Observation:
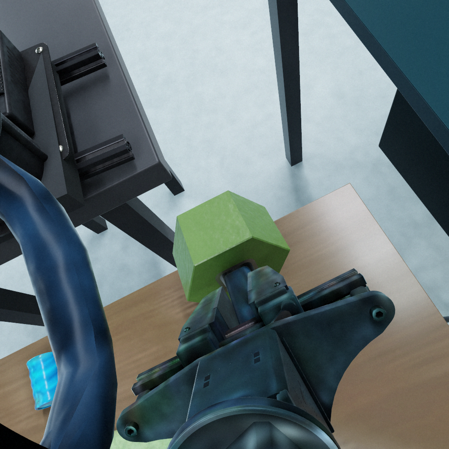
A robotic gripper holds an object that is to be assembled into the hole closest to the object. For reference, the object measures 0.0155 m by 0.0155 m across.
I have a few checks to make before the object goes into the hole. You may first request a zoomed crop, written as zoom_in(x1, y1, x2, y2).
zoom_in(160, 220, 290, 350)
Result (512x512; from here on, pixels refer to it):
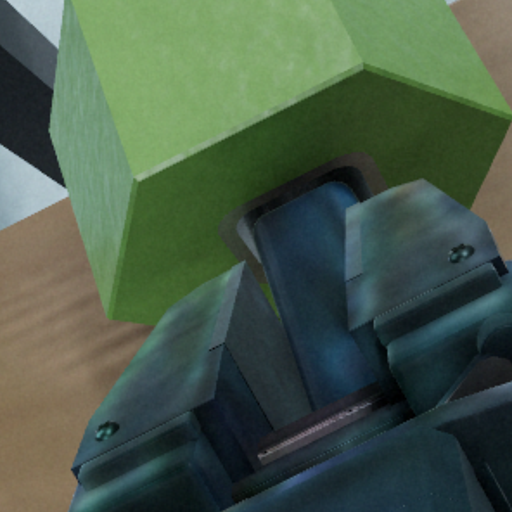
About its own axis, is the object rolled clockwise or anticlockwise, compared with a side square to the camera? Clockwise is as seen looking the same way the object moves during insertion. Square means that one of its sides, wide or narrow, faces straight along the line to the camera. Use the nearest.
Anticlockwise
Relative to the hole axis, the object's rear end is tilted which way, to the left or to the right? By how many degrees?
3 degrees left
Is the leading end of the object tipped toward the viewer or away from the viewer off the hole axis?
Away
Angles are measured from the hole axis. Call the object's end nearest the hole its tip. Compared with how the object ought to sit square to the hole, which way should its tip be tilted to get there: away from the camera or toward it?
Toward it
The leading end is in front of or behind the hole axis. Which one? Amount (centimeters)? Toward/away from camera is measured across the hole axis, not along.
0.59 cm in front
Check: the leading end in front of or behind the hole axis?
In front
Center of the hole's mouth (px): [310, 220]
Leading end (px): [310, 219]
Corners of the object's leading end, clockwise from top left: [245, 216], [338, 168], [374, 221], [285, 266]
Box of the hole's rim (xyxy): [228, 158, 387, 278]
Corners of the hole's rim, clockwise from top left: [228, 221], [354, 158], [387, 220], [270, 278]
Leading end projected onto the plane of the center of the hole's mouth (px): [303, 201]
